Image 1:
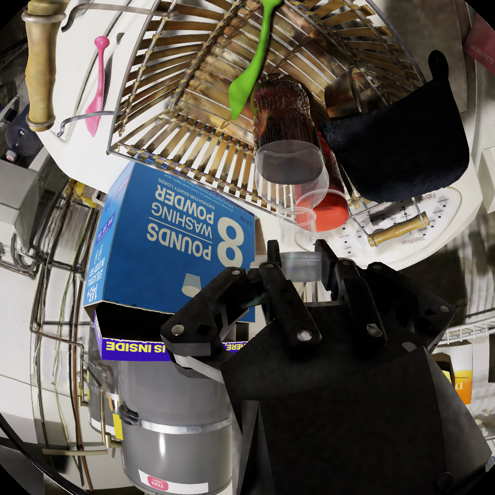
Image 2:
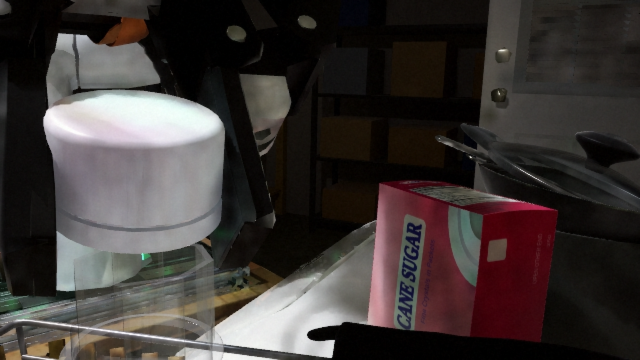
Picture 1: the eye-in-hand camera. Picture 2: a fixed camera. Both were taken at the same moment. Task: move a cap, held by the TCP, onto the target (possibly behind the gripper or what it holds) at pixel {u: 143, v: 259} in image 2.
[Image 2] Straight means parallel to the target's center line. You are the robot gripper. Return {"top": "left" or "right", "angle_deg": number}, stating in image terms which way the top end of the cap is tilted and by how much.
{"top": "right", "angle_deg": 2.9}
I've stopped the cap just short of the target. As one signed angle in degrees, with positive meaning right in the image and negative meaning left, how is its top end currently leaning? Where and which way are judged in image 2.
2.9°
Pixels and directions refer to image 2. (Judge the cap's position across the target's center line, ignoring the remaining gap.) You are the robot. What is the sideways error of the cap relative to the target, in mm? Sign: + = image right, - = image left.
-1 mm
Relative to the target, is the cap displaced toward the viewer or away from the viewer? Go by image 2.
Away from the viewer
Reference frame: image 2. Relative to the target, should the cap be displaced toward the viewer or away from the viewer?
Toward the viewer
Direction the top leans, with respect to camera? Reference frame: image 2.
Toward the camera.
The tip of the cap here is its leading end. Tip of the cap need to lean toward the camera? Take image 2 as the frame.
Yes
